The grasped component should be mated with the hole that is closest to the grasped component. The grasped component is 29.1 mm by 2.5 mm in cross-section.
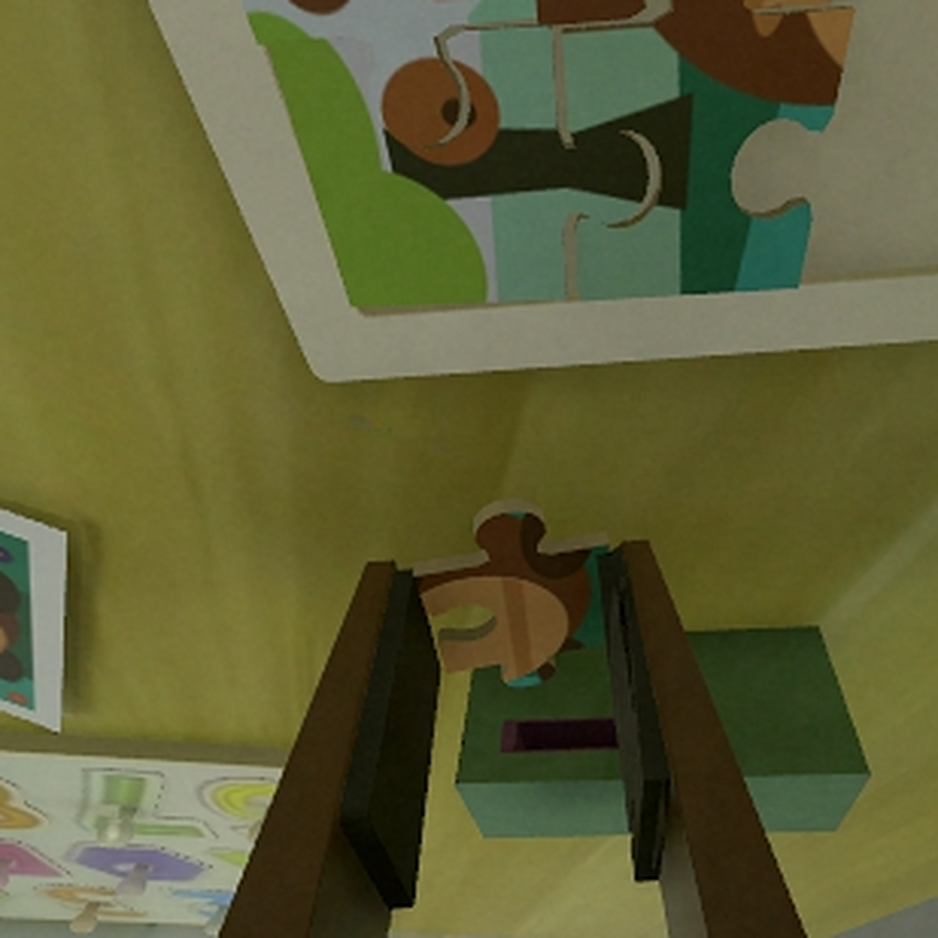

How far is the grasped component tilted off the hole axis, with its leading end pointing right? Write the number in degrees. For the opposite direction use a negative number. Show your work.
Leading end at (530,679)
50 mm back along its center line: (506,505)
If it were straight, that would be at (483,496)
The difference has a component of 21.8 px right
At about 7.31 px/mm, that's 21.8 / 7.31 = 3.0 mm
Its tail end leans asin(3.0 / 50) = 3° that way, so its leading end points left
Answer: -3

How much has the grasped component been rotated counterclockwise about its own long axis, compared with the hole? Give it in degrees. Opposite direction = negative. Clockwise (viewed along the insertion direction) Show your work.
Across its leading end, its midline runs from (511,683) to (548,676)
Matched to the hole, that would run from (511,679) to (548,679)
So it's rolled about 12° counterclockwise
Answer: 12

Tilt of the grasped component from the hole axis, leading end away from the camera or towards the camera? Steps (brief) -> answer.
If it were straight, the grasped component would be seen about 30° from end-on
It's seen about 27° from end-on
Its tail end leans 30 - 27 = 3° towards the camera, so its leading end points away from the camera
Answer: away

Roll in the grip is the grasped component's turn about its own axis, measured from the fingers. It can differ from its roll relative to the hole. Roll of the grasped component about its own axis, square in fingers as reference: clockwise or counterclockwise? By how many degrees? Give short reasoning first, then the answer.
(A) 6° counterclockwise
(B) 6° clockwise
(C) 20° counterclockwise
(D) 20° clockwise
Across its leading end, its midline runs from (511,683) to (548,676)
Square in the fingers, that would run from (511,681) to (548,678)
So it's rolled about 6° counterclockwise
Answer: A

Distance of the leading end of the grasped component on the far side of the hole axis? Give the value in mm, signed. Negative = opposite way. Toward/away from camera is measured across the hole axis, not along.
5.5

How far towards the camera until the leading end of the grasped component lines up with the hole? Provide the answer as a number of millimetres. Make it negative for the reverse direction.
5.5

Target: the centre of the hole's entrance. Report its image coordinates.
(592,733)

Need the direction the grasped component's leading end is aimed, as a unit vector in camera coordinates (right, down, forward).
[0.01, 0.72, 0.69]

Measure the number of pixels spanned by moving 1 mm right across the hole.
4.8

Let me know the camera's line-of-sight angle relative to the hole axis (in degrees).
24°

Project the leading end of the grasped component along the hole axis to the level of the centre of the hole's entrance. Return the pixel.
(540,720)
